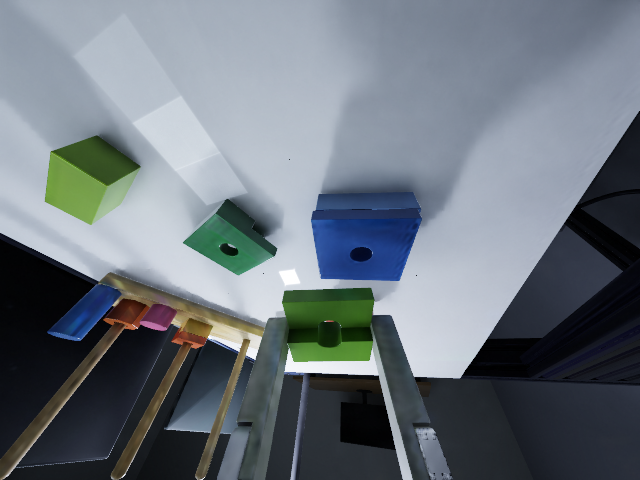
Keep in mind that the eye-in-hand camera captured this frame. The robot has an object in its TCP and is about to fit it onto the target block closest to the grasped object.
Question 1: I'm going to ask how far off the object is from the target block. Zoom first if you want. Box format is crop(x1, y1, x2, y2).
crop(180, 110, 480, 410)
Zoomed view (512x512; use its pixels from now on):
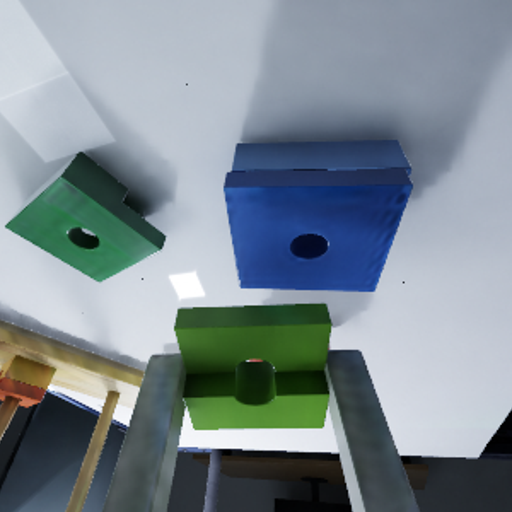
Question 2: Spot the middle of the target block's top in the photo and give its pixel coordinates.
(309, 247)
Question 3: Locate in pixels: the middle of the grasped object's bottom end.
(254, 350)
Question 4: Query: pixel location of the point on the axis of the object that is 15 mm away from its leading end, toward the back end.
(255, 383)
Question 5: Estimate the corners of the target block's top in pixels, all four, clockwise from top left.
(221, 186), (415, 183), (375, 292), (238, 289)
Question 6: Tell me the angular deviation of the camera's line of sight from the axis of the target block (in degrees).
50°
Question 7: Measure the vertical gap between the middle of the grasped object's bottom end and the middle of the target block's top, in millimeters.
33.9 mm
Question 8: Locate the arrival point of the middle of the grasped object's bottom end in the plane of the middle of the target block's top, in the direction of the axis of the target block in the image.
(257, 286)
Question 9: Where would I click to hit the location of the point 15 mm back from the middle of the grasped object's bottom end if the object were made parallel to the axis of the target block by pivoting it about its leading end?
(251, 385)
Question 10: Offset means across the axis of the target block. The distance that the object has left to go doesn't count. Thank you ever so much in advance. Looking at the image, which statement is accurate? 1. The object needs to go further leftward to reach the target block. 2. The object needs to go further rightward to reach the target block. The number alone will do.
2
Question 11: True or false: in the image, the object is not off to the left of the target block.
False
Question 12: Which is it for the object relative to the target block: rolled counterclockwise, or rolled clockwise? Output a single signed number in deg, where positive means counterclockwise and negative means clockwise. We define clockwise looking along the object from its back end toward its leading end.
-1
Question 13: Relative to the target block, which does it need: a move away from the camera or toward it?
toward
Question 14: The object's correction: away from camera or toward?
Toward the camera.
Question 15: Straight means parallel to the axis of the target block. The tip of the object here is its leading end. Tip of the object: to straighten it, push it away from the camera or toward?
Toward
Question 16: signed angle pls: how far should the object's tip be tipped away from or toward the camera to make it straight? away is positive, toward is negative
-10°
